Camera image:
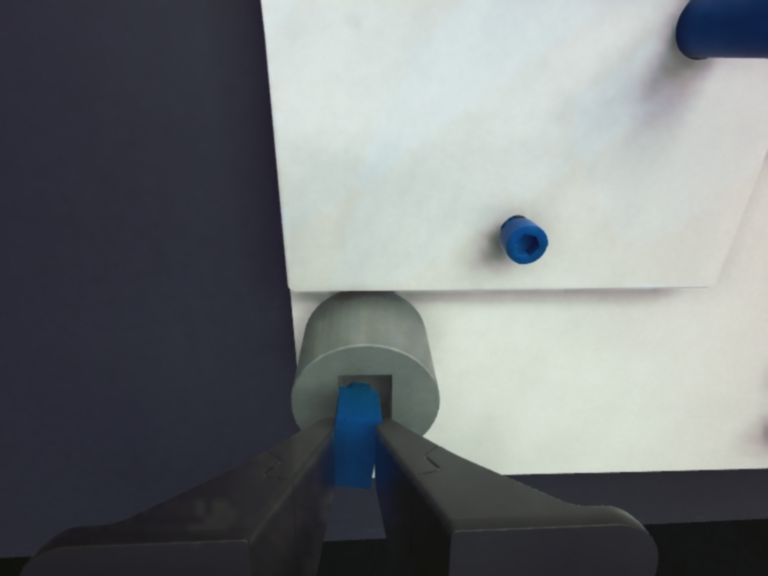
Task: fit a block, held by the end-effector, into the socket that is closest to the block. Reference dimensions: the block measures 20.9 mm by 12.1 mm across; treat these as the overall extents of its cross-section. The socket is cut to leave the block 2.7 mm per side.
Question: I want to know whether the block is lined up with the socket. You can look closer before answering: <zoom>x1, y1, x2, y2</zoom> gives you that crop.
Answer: <zoom>260, 300, 460, 500</zoom>
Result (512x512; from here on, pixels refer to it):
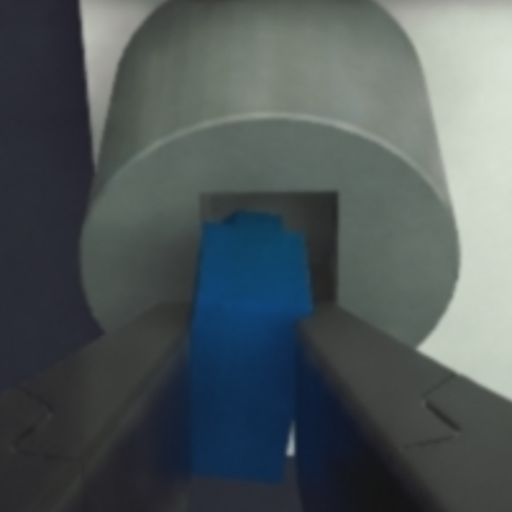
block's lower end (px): (241, 271)
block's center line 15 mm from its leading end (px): (241, 334)
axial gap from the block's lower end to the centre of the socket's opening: 2.7 mm
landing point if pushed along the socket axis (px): (242, 257)

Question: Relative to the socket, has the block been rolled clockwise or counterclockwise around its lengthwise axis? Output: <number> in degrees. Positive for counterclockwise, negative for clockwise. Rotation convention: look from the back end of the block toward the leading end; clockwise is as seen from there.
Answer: -10

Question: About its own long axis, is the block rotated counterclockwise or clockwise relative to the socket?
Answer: clockwise

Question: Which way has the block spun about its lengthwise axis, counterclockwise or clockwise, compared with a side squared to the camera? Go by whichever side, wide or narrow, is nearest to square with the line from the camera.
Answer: clockwise

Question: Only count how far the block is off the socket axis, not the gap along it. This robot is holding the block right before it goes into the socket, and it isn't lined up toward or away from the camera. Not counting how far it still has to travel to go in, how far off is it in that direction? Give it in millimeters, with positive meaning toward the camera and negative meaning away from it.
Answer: +2.5 mm

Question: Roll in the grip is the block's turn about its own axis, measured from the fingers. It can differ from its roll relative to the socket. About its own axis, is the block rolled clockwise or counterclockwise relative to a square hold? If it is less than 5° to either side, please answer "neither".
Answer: clockwise

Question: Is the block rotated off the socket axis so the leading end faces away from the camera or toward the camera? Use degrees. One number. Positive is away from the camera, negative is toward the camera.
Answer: 15

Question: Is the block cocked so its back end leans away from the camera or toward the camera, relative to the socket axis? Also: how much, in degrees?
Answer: 15° toward

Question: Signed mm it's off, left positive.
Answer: 3.7 mm

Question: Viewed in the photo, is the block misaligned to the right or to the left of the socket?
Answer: Left
